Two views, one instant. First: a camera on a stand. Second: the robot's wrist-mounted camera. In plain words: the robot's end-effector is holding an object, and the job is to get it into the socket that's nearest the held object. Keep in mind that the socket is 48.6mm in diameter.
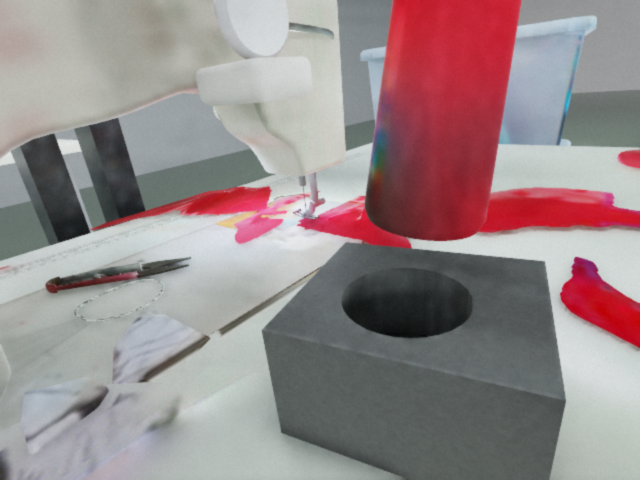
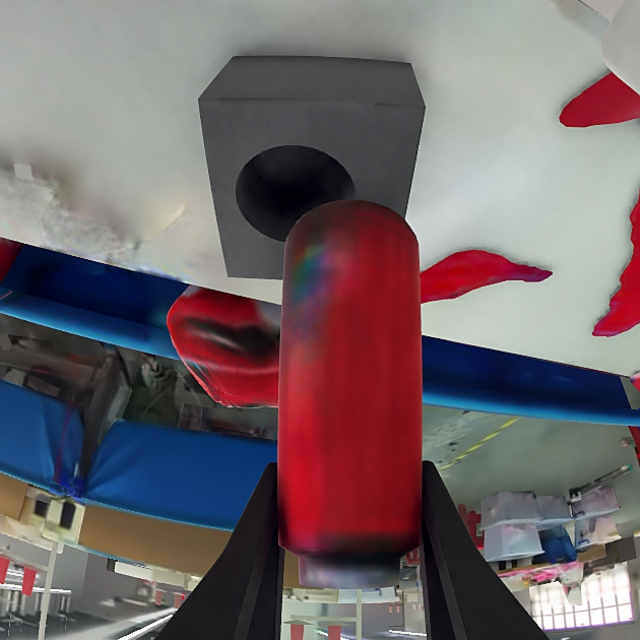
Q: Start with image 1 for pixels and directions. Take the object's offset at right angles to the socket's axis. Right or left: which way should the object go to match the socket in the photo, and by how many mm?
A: Left, 6.5 mm
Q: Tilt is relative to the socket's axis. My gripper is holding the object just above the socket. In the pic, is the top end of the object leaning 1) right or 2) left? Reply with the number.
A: 1
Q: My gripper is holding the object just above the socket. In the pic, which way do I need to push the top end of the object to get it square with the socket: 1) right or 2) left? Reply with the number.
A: 2
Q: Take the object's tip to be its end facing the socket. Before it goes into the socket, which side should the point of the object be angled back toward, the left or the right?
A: It should be angled back toward the right.
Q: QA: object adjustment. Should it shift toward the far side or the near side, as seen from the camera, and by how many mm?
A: Near side, 22.3 mm
